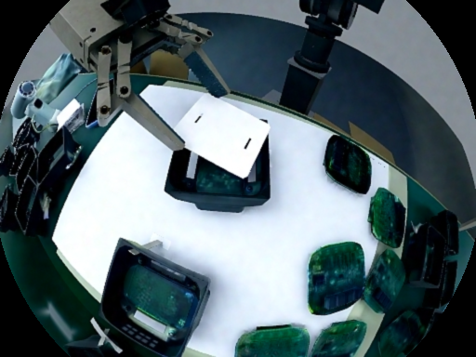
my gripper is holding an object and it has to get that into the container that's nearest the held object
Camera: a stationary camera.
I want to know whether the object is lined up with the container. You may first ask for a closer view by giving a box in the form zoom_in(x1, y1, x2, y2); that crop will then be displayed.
zoom_in(130, 80, 310, 260)
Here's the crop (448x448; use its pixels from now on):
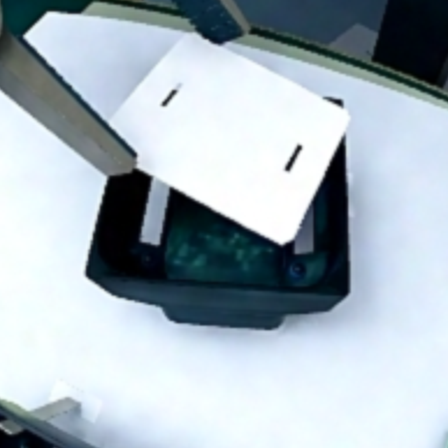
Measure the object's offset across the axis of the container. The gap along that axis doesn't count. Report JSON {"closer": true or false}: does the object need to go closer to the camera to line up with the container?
{"closer": true}
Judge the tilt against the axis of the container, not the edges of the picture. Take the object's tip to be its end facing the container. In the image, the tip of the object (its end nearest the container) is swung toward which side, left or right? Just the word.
left
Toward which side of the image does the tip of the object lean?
Left
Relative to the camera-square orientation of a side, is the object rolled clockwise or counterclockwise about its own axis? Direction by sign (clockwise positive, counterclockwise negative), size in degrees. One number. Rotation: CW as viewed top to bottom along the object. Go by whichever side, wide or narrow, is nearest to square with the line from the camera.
+15
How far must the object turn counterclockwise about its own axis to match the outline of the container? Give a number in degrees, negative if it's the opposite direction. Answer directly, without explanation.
+22
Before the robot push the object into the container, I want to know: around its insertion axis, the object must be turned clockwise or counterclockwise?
Counterclockwise
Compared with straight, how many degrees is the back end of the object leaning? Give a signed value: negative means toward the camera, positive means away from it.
-7°
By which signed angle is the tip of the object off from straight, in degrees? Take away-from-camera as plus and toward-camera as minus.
+7°
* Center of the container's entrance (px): (224, 175)
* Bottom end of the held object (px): (231, 125)
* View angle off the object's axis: 35°
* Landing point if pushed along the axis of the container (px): (232, 141)
